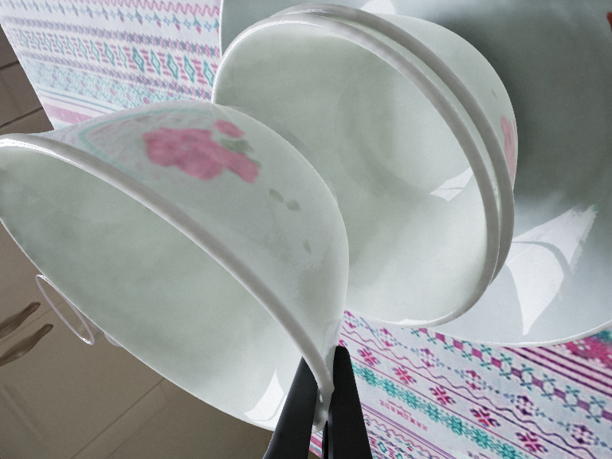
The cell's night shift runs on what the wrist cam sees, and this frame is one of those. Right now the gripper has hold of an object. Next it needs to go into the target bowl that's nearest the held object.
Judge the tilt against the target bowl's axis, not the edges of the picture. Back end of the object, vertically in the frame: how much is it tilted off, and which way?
11°, down
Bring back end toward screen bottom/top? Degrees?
Toward screen top, 11°
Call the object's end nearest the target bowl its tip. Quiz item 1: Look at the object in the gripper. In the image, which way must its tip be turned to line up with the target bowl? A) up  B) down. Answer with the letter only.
B
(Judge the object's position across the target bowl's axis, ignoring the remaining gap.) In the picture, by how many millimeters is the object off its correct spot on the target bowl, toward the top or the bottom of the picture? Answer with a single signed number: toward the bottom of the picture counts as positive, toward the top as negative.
-16 mm
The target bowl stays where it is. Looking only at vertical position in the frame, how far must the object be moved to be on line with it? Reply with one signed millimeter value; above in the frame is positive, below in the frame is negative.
-16 mm
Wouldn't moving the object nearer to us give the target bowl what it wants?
Yes
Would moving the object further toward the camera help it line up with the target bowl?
Yes
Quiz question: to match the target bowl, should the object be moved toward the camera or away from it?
Toward it
